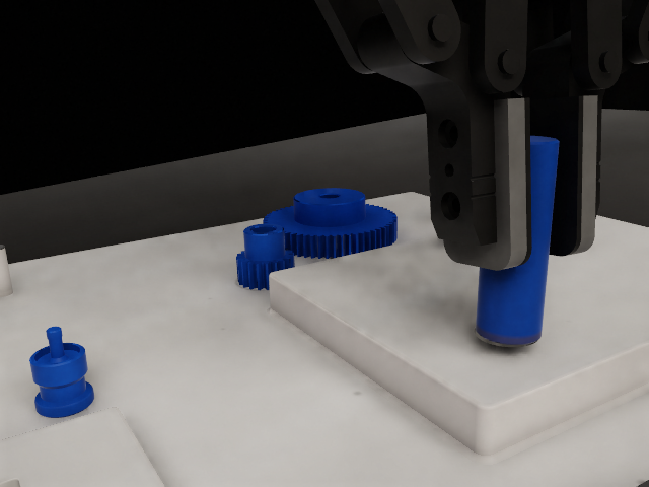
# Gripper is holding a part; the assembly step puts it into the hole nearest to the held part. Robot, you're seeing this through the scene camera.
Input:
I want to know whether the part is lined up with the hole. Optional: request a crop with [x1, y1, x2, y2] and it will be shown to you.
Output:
[420, 250, 590, 420]
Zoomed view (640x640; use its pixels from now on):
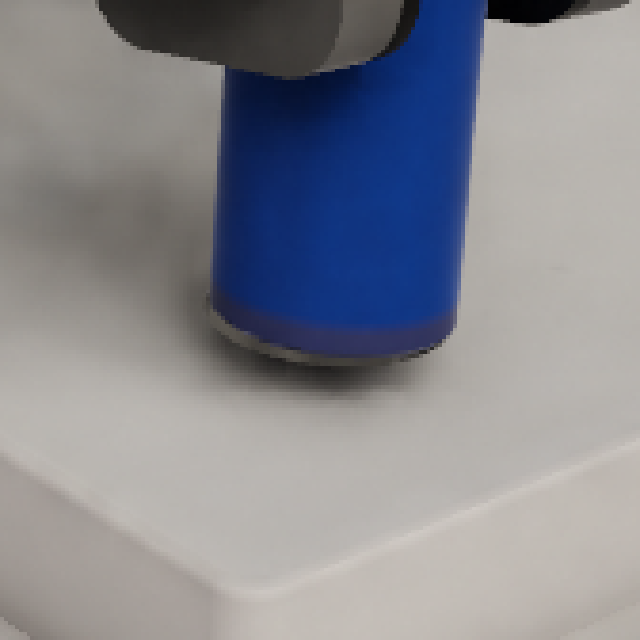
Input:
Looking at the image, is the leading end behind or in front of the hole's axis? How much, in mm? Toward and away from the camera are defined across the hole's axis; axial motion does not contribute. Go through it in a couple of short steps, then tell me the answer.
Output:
Leading end at (331, 312), hole at (325, 312)
Gap along the axis ≈ 4.1 mm
Pushed straight in, it lands at (328, 368)
Its miss has a component of 56.0 px toward the viewer
Scale that way ≈ 6.16 px/mm
Offset = 56.0 / 6.16 = 9.1 mm
=> In front, 9.1 mm
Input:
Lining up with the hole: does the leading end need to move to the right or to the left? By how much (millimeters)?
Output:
Left, 0.4 mm
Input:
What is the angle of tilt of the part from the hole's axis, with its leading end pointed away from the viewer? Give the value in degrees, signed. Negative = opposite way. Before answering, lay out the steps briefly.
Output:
If it were straight, the part would be seen about 65° from end-on
It's seen about 68° from end-on
Its top leans 68 - 65 = 3° away from the viewer, so its leading end points toward the viewer
=> -3
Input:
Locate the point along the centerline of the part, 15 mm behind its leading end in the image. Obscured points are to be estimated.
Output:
(347, 101)
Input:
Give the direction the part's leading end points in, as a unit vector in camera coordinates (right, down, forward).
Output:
[0.00, 0.97, 0.26]
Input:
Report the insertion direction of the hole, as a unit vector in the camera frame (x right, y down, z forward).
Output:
[0.03, 0.95, 0.30]
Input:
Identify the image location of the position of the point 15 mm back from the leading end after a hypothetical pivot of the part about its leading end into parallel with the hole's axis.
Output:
(342, 104)
